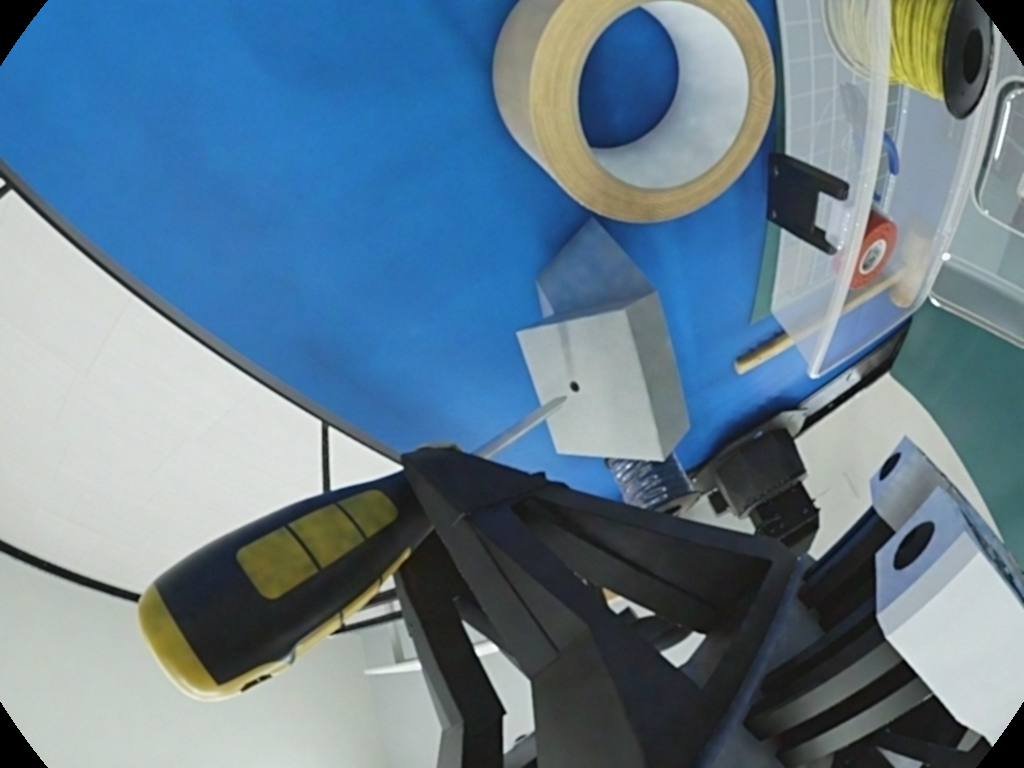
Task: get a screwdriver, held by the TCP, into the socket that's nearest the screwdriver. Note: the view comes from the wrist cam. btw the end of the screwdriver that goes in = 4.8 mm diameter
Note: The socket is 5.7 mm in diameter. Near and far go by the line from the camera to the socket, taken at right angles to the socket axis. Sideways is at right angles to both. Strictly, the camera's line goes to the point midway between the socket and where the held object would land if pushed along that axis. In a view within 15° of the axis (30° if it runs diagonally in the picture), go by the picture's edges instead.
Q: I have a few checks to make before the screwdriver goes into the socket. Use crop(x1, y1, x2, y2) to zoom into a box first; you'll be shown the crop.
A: crop(510, 350, 610, 450)
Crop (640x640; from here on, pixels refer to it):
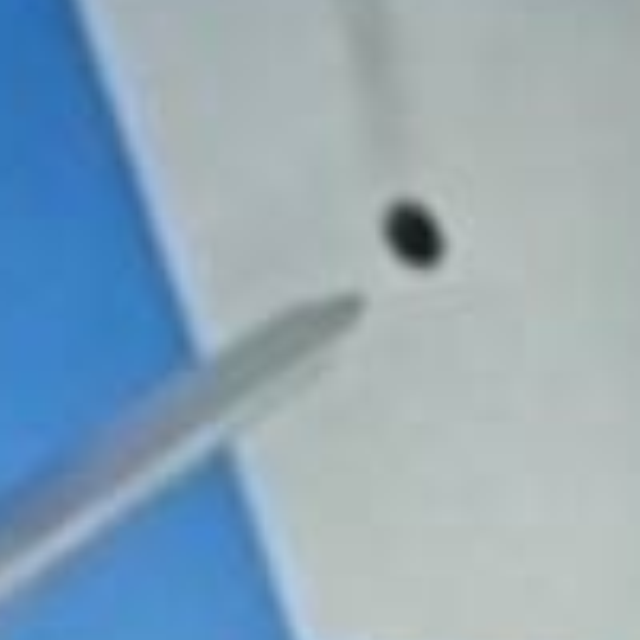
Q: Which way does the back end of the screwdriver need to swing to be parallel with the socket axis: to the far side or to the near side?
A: Far side
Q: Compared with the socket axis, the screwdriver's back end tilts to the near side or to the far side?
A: Near side
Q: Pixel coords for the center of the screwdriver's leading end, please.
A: (358, 300)
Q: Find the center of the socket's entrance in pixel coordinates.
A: (413, 235)
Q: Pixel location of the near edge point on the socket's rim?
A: (437, 218)
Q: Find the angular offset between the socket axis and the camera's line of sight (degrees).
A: 45°
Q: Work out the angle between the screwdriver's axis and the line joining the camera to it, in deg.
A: 28°
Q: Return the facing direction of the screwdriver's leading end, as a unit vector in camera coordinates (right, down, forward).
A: [0.50, -0.25, 0.83]
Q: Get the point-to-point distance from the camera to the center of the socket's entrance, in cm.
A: 18.5 cm
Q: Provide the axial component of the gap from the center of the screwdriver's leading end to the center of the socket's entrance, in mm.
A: 8 mm
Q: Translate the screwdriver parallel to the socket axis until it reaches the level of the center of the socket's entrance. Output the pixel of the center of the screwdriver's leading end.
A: (429, 251)
